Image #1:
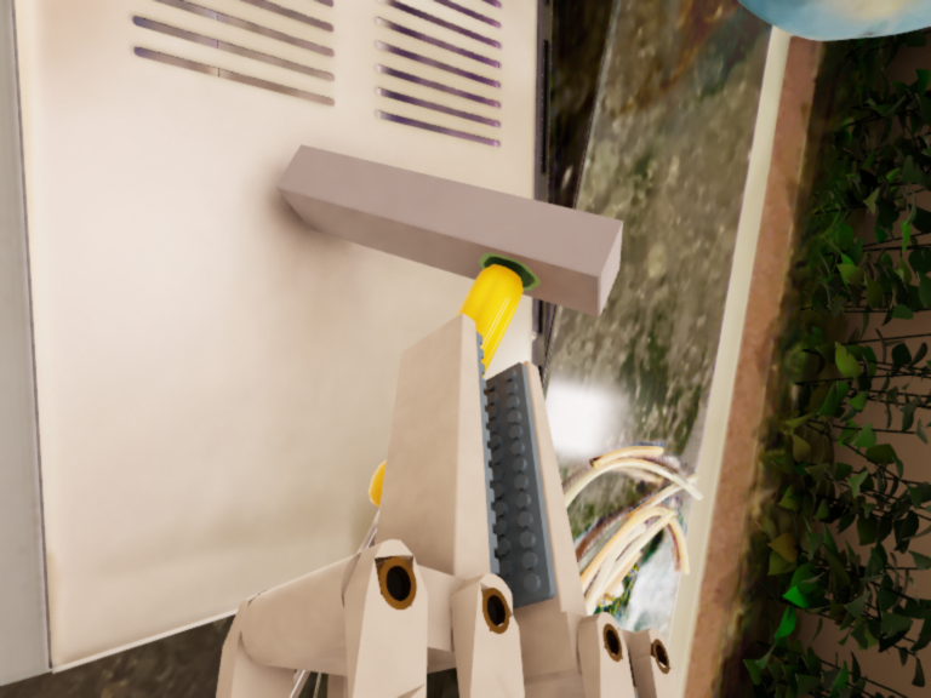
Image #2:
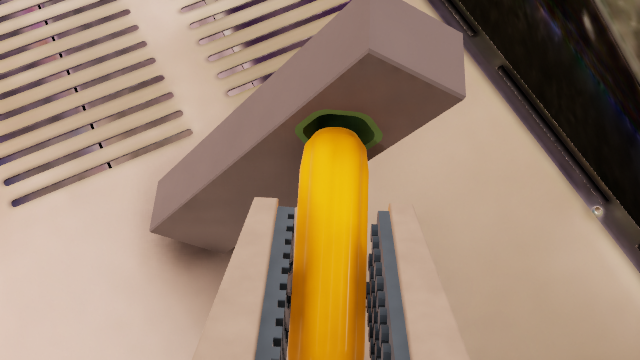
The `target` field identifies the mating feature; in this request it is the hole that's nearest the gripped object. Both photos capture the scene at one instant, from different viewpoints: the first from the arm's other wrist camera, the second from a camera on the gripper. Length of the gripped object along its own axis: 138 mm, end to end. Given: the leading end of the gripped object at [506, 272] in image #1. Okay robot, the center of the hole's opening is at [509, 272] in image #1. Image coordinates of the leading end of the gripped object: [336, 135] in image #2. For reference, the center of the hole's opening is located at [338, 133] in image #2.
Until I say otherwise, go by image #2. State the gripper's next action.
Tilt the gripped object's tail end 4° towards the camera, pivoting on its leading end. Move the gripped object 0.5 mm right. Then slide it straight in.
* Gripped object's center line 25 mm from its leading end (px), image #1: [463, 356]
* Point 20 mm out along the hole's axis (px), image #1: [478, 339]
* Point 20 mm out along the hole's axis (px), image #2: [334, 223]
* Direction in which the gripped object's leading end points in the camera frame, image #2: [0.05, -0.91, 0.42]
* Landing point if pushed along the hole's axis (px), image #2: [336, 133]
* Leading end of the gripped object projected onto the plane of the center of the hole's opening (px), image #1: [507, 271]
